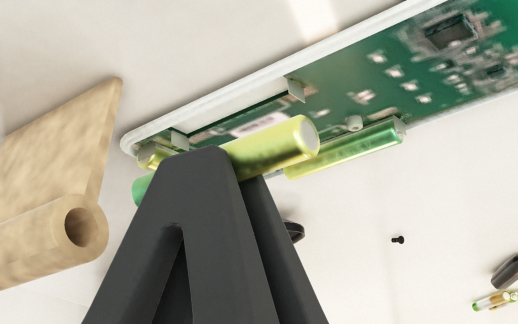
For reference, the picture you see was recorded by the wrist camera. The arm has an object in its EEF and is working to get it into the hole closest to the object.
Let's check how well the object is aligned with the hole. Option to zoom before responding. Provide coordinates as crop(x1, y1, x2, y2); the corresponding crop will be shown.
crop(30, 150, 160, 280)
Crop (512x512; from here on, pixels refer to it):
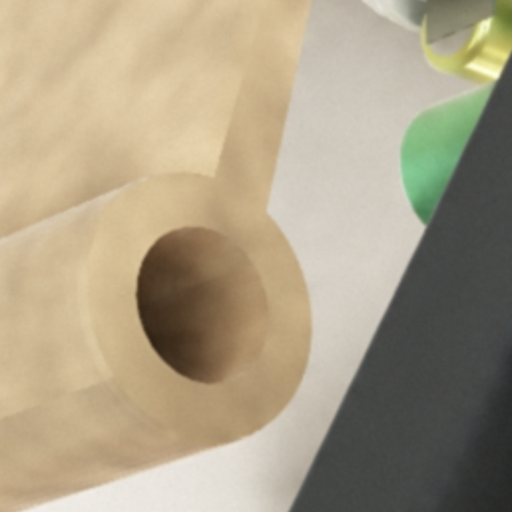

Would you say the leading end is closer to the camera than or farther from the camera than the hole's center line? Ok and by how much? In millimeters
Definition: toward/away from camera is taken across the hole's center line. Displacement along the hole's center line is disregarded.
Farther, 2 mm

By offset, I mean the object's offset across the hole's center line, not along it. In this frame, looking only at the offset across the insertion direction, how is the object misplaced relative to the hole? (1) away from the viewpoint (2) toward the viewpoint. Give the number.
1

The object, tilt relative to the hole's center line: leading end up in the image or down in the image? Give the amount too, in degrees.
Up, 1°

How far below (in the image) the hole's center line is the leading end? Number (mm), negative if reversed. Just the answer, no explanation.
-2

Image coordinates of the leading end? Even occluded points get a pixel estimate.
[438, 181]

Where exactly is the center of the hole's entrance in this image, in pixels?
[204, 304]

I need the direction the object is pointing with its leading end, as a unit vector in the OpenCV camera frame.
[-0.80, 0.28, 0.53]

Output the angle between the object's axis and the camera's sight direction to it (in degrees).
47°

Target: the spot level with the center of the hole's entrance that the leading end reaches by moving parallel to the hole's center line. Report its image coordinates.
[223, 264]
